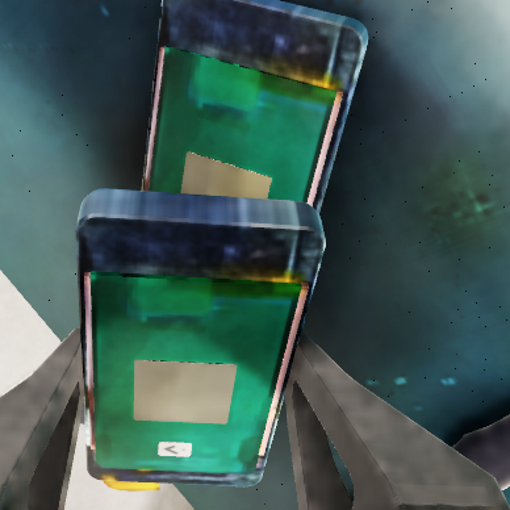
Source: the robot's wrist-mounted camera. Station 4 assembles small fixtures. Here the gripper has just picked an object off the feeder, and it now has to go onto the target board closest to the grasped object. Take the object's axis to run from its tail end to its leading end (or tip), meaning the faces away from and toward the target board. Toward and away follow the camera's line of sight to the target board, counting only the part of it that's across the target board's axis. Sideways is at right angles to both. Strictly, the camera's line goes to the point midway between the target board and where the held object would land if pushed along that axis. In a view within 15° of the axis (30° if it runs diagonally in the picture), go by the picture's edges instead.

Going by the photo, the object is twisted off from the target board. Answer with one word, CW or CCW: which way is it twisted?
CCW
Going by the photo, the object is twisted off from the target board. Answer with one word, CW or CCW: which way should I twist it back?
CW
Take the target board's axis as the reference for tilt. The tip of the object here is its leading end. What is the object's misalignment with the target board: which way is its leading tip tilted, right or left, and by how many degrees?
Left, 23 degrees
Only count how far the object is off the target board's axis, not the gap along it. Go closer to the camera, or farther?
Closer.
